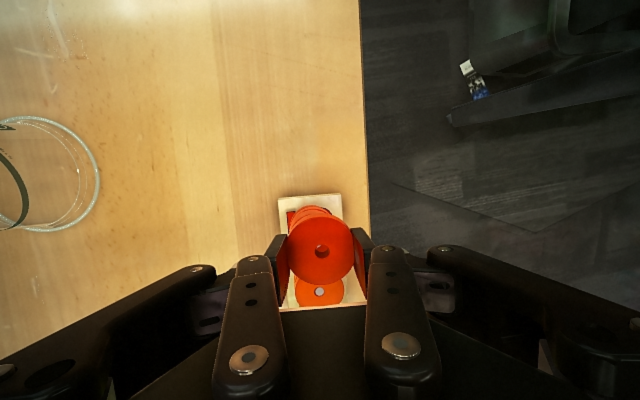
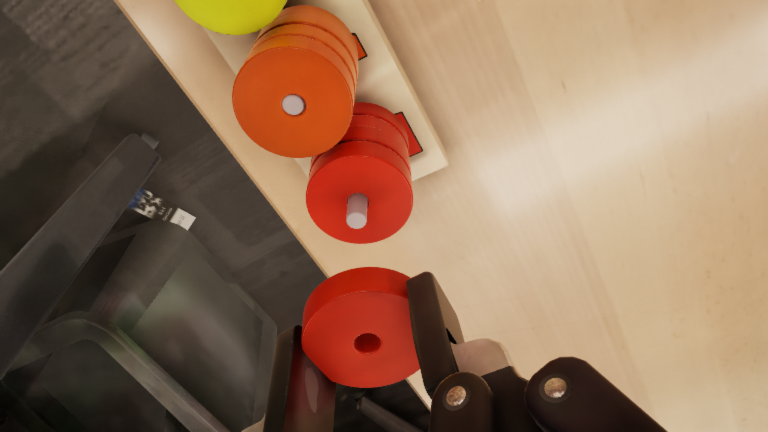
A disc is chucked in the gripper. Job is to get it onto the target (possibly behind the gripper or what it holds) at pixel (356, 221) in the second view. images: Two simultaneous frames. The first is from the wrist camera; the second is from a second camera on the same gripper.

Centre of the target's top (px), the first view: (316, 243)
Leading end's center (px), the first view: (320, 245)
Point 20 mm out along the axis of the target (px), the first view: (319, 252)
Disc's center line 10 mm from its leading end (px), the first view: (320, 251)
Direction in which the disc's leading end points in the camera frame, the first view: [-0.01, -0.16, 0.99]
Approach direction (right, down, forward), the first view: [-0.09, -0.14, 0.99]
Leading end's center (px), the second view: (368, 316)
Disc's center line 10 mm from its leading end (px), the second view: (369, 342)
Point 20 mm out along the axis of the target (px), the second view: (353, 260)
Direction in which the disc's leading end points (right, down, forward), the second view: [-0.06, -0.54, 0.84]
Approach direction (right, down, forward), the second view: [0.00, -0.58, 0.81]
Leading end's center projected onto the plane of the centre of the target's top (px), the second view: (370, 241)
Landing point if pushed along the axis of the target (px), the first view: (315, 229)
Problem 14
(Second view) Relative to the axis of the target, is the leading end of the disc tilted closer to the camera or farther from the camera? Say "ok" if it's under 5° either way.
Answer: ok
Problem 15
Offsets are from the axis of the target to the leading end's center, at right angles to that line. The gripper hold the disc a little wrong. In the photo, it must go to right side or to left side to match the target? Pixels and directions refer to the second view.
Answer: Left side
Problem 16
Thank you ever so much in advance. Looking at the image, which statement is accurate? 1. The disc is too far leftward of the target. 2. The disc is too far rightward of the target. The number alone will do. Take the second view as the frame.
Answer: 2
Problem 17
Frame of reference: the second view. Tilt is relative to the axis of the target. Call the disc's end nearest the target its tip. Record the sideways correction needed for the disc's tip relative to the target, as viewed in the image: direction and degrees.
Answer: Right, 3°
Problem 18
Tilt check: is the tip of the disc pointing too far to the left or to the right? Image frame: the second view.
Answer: left
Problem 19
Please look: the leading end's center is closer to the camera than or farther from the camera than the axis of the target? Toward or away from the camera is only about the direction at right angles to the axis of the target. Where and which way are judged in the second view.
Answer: Farther
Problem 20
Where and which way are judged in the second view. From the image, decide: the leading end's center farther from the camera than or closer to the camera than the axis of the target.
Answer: Farther
